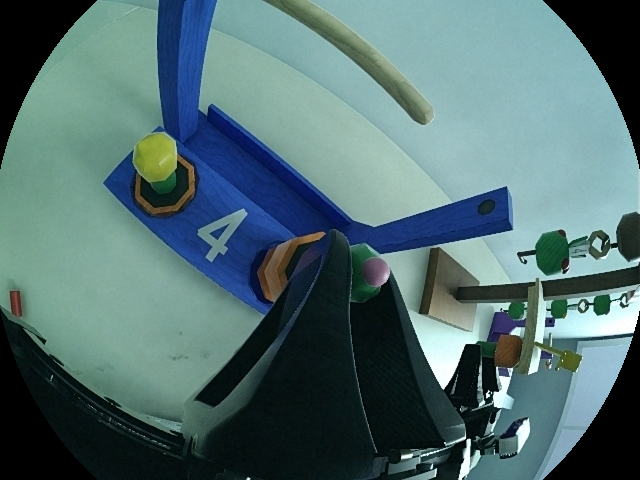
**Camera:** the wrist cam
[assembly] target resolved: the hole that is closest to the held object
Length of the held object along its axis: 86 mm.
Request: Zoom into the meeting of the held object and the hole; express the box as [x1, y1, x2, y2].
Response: [190, 140, 440, 390]
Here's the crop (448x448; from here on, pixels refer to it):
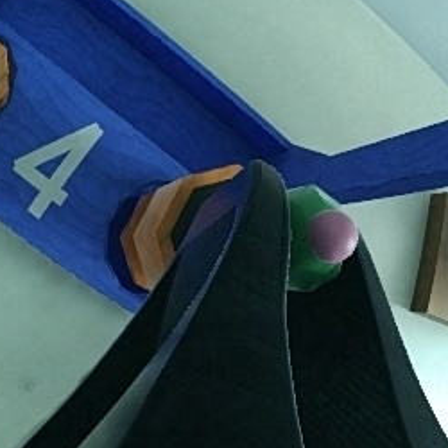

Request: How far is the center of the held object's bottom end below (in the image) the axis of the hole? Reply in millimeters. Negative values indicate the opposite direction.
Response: -0.3

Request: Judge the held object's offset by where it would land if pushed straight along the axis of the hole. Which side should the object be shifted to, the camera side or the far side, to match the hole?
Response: The camera side, 2.9 mm.

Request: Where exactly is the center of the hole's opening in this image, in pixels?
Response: (167, 244)

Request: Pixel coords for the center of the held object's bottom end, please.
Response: (178, 243)

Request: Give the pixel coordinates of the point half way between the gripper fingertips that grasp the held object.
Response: (285, 221)

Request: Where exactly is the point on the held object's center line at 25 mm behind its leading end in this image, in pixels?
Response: (206, 242)

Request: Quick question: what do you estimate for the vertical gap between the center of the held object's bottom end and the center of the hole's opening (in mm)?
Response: 3.2

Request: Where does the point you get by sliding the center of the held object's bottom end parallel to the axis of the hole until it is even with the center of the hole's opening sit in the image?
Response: (175, 243)

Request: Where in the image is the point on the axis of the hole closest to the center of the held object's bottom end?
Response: (170, 244)

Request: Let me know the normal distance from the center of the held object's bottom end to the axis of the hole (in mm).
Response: 2.9
